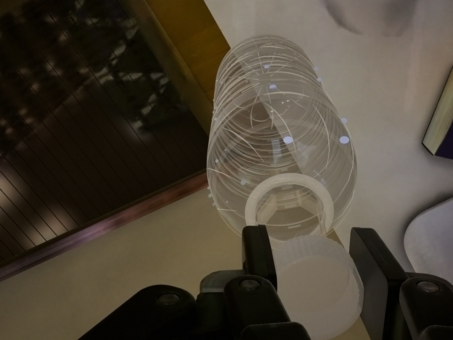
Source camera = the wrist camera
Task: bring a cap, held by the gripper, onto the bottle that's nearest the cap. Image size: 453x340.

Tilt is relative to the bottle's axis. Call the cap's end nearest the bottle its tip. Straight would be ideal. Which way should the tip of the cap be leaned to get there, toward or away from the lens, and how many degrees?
Toward the lens, 7°
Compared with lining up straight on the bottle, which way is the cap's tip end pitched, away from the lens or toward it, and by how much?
Away from the lens, 7°
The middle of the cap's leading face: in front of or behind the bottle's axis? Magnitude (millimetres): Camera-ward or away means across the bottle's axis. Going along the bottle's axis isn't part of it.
5 mm behind
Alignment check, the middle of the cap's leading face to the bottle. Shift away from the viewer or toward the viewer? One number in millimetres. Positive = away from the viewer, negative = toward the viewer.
-5
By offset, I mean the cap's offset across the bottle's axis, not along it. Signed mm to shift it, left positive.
2 mm
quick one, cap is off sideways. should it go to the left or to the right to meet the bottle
to the left
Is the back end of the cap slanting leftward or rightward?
It slants rightward.
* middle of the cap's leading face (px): (308, 277)
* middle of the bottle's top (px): (292, 233)
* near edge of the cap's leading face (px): (300, 235)
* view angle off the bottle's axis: 33°
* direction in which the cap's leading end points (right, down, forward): [0.00, -0.31, 0.95]
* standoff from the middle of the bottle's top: 19 mm
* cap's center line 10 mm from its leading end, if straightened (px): (312, 298)
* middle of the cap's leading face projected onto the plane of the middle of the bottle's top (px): (301, 243)
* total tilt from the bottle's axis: 8°
